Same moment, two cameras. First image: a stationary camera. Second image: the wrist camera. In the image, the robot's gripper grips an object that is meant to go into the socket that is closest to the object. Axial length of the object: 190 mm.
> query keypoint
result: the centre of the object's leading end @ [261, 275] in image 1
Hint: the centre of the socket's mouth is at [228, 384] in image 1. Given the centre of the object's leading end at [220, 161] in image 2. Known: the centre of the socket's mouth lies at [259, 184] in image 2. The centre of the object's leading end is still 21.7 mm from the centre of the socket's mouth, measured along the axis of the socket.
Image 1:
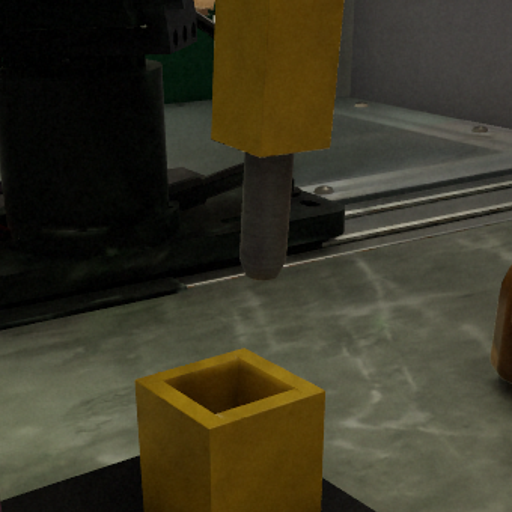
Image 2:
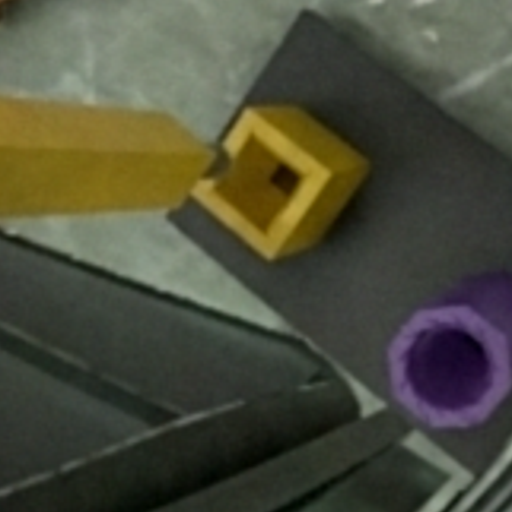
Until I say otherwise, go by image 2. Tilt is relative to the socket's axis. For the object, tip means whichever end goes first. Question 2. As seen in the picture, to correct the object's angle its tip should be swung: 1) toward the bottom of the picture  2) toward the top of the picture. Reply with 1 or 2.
2
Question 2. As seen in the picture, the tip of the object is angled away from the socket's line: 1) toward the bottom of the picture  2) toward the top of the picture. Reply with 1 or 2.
1
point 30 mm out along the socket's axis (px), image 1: [225, 224]
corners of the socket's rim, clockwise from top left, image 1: [166, 381], [239, 359], [291, 388], [215, 412]
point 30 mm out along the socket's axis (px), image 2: [202, 194]
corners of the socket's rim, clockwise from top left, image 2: [251, 133], [306, 177], [266, 234], [213, 190]
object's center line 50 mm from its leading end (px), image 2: [99, 159]
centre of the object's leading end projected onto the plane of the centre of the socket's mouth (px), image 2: [259, 155]
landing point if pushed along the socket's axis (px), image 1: [261, 389]
